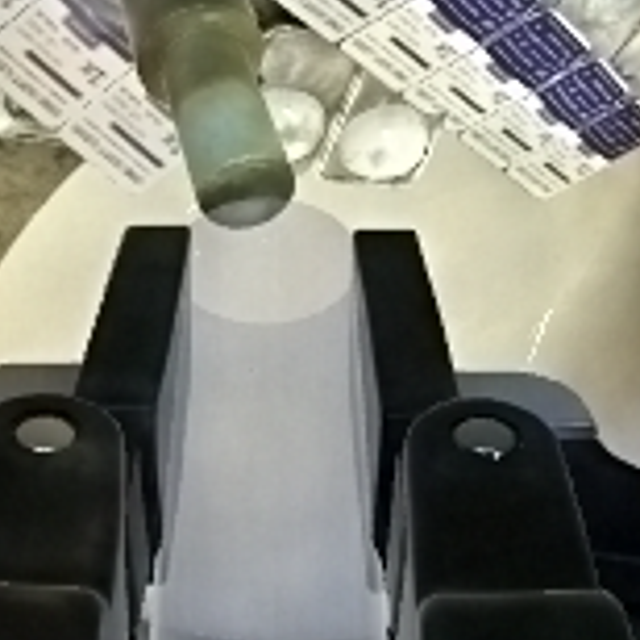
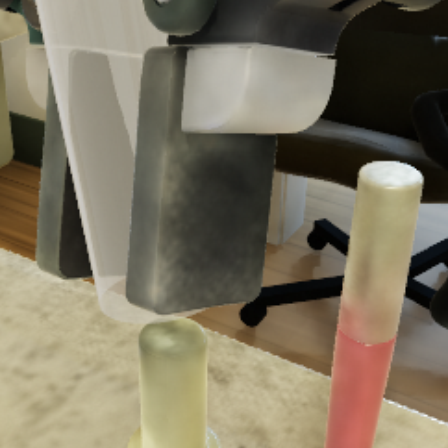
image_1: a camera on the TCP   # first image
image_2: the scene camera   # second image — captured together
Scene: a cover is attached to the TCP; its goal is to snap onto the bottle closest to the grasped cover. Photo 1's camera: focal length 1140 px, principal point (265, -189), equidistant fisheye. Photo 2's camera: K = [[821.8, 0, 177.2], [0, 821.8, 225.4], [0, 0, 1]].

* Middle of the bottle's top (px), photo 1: (249, 197)
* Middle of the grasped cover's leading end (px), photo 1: (265, 264)
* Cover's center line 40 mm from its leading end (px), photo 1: (267, 574)
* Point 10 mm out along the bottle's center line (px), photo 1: (269, 255)
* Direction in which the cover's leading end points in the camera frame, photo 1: [0.00, -0.40, 0.91]
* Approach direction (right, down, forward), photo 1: [-0.24, -0.40, 0.89]
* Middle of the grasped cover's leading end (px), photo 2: (162, 292)
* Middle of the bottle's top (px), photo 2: (172, 334)
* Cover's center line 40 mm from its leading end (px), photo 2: (120, 51)
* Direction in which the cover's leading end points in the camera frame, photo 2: [0.15, 0.92, 0.35]
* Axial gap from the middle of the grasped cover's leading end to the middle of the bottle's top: 9.5 mm
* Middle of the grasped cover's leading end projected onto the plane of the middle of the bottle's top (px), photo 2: (163, 338)
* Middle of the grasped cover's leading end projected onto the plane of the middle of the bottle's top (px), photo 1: (246, 208)
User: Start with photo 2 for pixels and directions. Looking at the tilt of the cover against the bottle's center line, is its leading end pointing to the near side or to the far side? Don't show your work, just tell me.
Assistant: Near side
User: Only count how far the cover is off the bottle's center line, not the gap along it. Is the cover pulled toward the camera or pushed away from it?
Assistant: pulled
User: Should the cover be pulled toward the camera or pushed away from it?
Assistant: pushed
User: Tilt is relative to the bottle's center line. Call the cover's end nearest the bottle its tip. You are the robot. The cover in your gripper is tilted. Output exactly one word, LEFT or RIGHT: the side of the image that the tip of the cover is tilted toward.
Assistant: RIGHT
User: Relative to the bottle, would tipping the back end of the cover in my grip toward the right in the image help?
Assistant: Yes
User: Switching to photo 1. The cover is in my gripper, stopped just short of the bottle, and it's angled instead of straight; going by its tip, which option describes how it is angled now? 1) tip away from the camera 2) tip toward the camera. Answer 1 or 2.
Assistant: 1
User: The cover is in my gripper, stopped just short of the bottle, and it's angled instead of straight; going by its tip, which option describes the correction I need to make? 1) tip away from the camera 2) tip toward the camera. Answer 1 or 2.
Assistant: 2
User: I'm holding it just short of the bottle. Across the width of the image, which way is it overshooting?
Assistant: To the left.
